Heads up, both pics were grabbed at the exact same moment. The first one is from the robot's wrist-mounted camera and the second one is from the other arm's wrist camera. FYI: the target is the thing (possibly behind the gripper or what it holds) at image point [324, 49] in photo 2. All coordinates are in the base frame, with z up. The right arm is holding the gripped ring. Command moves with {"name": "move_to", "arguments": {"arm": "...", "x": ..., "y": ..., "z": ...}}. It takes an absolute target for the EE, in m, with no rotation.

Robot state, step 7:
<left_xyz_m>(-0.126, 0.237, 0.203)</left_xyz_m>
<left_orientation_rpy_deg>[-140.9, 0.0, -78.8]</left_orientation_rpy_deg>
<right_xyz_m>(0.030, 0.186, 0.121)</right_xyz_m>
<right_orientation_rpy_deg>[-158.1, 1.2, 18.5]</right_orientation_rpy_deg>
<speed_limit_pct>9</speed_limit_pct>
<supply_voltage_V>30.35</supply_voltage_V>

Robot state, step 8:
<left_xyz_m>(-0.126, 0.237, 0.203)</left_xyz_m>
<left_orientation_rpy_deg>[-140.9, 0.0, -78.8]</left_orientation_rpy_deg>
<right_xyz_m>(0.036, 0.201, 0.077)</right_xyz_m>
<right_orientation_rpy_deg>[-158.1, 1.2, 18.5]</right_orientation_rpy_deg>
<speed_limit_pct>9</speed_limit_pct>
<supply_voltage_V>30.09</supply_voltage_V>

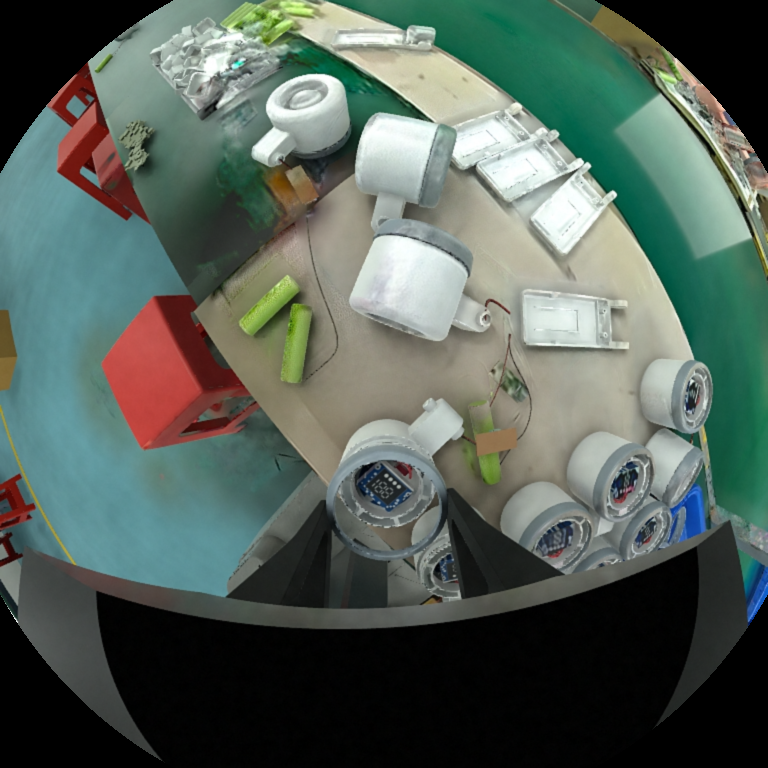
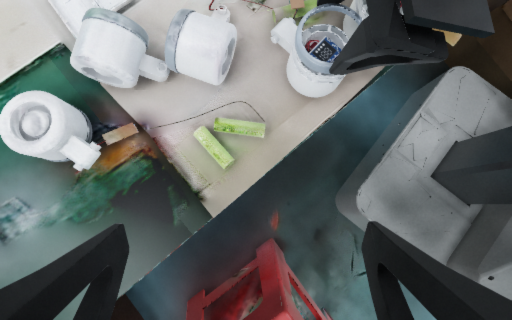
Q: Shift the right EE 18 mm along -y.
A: {"name": "move_to", "arguments": {"arm": "right", "x": 0.036, "y": 0.183, "z": 0.077}}
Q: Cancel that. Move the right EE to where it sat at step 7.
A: {"name": "move_to", "arguments": {"arm": "right", "x": 0.030, "y": 0.186, "z": 0.121}}
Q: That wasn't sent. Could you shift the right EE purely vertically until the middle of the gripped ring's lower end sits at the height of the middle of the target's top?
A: {"name": "move_to", "arguments": {"arm": "right", "x": 0.036, "y": 0.201, "z": 0.062}}
